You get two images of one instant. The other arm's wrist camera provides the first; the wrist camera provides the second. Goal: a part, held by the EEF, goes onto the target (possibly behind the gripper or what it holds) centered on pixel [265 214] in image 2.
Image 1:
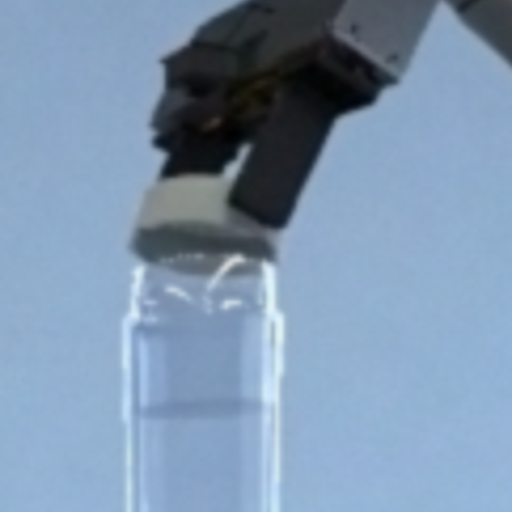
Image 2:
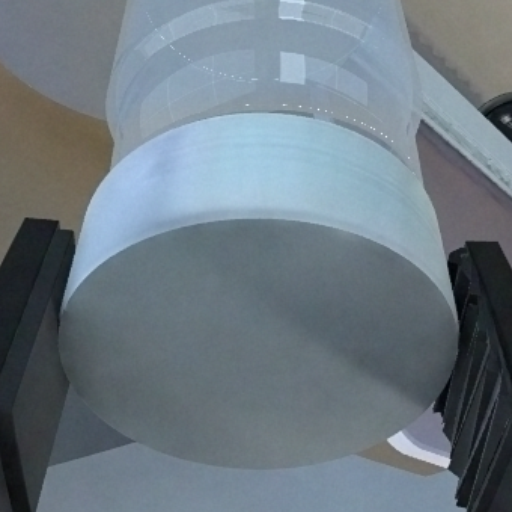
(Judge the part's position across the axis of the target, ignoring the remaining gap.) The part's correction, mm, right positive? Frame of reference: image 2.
1.1 mm
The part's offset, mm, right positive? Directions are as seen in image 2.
-1.1 mm
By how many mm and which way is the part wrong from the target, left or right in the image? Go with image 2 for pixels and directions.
1.1 mm left
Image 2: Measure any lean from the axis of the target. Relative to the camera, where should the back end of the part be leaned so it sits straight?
Away from the camera
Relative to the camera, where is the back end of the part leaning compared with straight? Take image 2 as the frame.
Toward the camera
